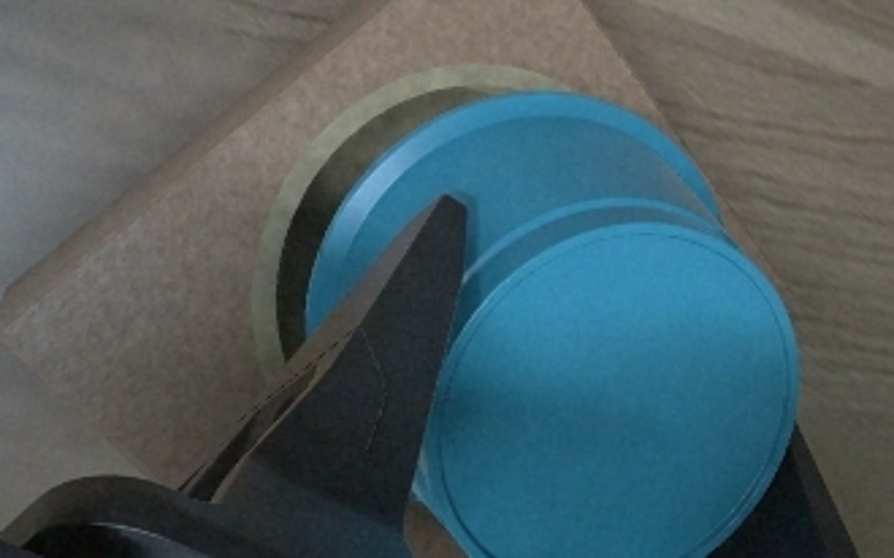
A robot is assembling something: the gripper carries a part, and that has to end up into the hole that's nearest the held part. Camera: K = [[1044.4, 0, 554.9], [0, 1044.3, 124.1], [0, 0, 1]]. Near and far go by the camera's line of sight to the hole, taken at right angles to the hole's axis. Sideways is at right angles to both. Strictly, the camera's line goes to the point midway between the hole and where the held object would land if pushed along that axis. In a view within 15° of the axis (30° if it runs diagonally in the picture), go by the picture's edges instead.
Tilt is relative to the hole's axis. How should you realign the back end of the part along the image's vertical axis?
Tilt it up
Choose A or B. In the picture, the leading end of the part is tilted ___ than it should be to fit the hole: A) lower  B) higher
B
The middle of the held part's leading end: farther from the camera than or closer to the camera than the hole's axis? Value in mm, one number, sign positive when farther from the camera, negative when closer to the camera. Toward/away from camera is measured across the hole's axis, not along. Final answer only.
-1
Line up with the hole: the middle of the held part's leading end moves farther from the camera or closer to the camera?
Farther
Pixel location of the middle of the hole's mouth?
(480, 285)
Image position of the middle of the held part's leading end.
(528, 306)
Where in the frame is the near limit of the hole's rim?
(299, 201)
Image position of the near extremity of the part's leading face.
(334, 214)
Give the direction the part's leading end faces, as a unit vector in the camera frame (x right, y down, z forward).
[-0.33, -0.19, 0.92]
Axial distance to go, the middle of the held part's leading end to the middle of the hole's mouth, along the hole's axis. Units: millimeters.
26 mm
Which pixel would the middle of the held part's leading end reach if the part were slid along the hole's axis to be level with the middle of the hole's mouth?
(475, 281)
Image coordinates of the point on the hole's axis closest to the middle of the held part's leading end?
(534, 311)
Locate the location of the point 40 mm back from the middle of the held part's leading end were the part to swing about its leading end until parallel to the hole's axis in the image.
(644, 359)
